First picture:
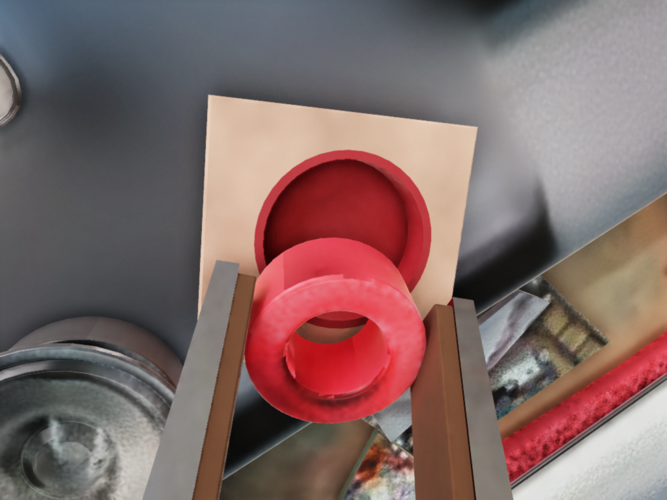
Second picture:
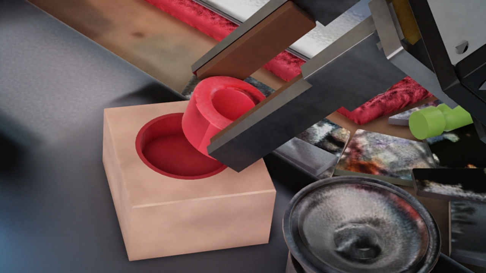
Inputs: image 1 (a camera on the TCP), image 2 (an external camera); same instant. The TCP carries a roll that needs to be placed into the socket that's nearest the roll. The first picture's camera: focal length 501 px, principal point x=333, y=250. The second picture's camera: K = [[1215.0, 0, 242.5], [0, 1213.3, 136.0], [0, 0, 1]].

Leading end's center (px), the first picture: x=329, y=308
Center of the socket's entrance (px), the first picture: x=346, y=242
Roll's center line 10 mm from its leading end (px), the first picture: x=334, y=338
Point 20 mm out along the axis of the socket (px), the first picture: x=374, y=266
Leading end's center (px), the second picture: x=220, y=133
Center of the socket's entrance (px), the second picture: x=186, y=145
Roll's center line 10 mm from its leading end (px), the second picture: x=229, y=114
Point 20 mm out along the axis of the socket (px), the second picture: x=189, y=103
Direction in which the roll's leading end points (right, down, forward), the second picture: [-0.33, 0.69, 0.64]
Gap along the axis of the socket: 7.6 mm
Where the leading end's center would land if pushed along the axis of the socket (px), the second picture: x=219, y=149
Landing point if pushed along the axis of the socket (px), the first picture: x=321, y=296
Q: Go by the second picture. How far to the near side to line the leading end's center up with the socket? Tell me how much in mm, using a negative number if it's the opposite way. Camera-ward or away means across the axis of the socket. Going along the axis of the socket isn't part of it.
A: -0.4
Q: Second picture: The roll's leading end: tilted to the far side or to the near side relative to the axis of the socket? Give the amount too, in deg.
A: 1 degree to the far side
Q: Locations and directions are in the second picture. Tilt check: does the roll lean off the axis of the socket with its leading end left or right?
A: Left
